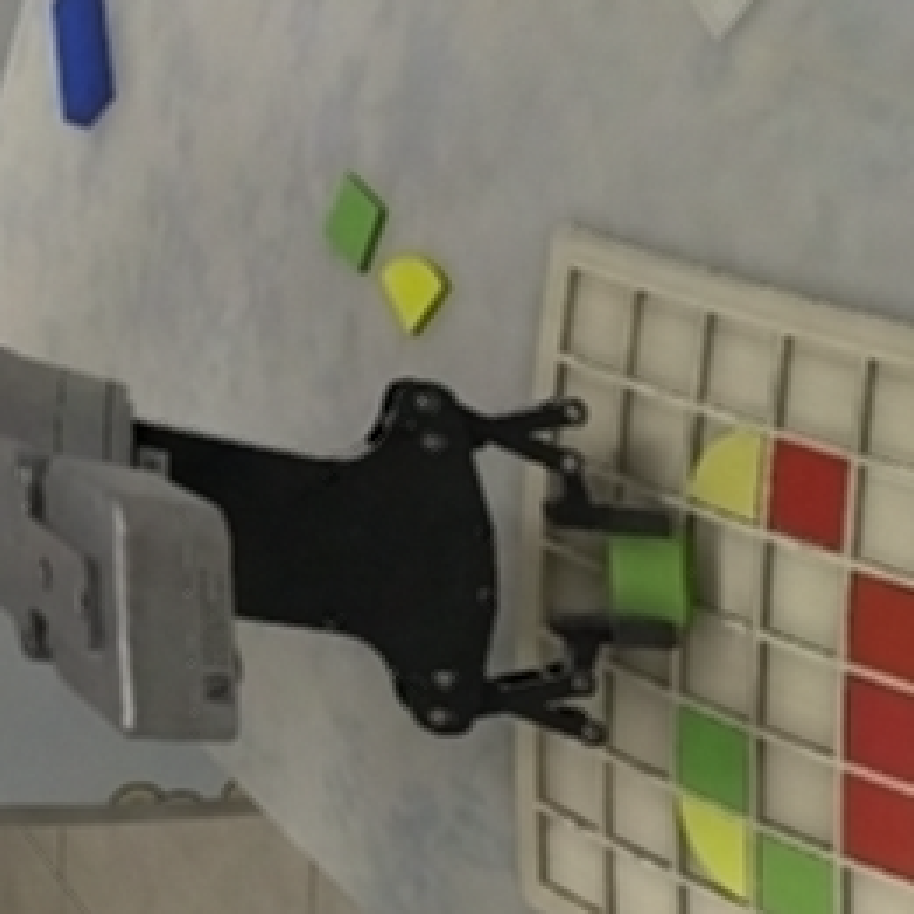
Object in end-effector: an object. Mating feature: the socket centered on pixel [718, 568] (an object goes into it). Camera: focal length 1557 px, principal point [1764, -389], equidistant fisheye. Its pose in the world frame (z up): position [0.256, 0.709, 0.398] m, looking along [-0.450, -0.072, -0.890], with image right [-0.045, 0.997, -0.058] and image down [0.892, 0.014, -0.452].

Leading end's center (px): [654, 574]
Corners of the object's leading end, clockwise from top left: [616, 523], [687, 533], [694, 625], [621, 613]
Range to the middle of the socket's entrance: 48.0 cm
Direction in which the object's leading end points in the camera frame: [-0.04, 0.49, 0.87]
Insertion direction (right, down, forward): [0.06, 0.45, 0.89]
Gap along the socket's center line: 12.6 mm
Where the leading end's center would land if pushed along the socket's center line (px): [683, 572]

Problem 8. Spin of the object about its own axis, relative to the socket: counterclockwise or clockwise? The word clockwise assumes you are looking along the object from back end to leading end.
Counterclockwise

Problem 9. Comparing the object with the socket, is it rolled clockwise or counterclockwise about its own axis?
Counterclockwise

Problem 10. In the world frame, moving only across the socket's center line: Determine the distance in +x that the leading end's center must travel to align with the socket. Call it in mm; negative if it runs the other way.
-5.3

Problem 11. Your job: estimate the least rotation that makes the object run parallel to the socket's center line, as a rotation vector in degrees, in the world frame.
[6, 3, 0]

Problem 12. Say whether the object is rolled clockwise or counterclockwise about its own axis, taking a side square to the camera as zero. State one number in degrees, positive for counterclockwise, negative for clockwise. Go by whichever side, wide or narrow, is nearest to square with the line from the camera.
-9

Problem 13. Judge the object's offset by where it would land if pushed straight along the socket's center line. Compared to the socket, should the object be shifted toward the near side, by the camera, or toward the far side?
Toward the near side, 14.3 mm.

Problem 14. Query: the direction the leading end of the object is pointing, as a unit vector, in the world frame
[0.05, -0.10, -0.99]
